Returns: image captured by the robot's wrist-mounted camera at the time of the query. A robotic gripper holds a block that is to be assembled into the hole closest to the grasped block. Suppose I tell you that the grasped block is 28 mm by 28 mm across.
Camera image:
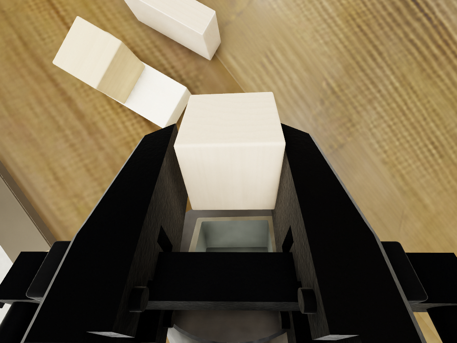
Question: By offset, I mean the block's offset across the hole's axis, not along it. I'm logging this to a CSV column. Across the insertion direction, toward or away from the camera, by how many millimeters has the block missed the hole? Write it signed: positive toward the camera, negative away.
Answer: -11.0
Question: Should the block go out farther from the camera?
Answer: No
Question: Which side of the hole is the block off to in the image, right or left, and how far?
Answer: Right, 2.2 mm
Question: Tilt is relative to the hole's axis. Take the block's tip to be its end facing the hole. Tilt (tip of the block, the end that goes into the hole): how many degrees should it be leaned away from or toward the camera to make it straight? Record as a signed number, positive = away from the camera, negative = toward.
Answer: -16°
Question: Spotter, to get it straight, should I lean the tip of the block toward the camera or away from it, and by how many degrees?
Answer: Toward the camera, 16°
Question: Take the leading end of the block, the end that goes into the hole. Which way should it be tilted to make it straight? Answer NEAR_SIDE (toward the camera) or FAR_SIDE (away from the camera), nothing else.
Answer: NEAR_SIDE
